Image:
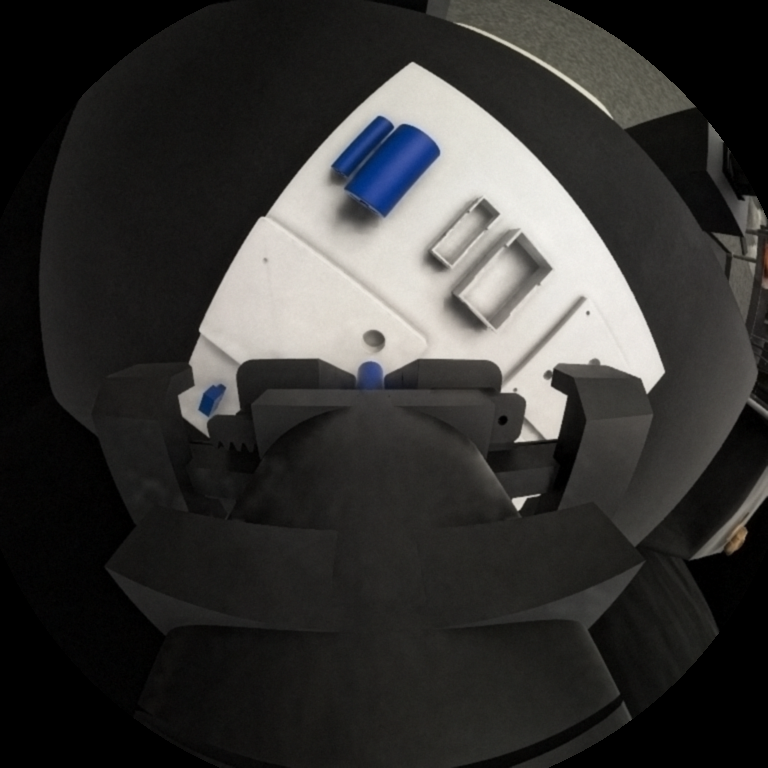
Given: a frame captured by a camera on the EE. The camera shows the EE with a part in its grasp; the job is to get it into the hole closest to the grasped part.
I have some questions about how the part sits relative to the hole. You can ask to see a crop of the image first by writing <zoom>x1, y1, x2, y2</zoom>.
<zoom>310, 310, 420, 420</zoom>
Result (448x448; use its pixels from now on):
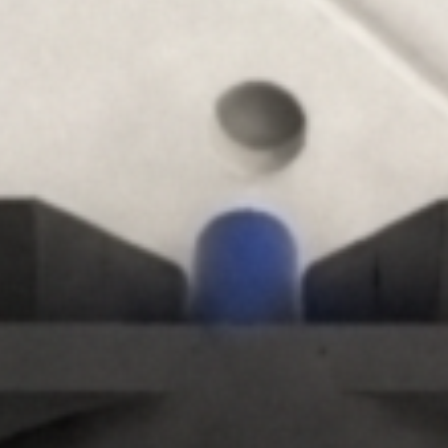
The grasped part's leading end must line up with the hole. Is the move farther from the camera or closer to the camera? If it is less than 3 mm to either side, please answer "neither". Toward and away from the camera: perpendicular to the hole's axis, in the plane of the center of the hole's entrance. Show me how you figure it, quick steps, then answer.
Leading end at [245, 257], hole at [256, 128]
Gap along the axis ≈ 29.9 mm
Pushed straight in, it lands at [257, 188]
Its miss has a component of 59.0 px farther from the camera
Scale that way ≈ 5.45 px/mm
Offset = 59.0 / 5.45 = 10.8 mm
So: Closer
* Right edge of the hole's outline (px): [305, 137]
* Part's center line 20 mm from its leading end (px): [244, 316]
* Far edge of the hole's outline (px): [248, 174]
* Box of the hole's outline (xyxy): [207, 81, 305, 174]
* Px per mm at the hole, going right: 5.8
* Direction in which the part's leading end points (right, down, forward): [-0.04, -0.43, 0.90]
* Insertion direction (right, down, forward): [0.03, -0.43, 0.90]
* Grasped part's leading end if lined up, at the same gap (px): [244, 188]
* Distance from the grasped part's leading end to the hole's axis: 11.0 mm
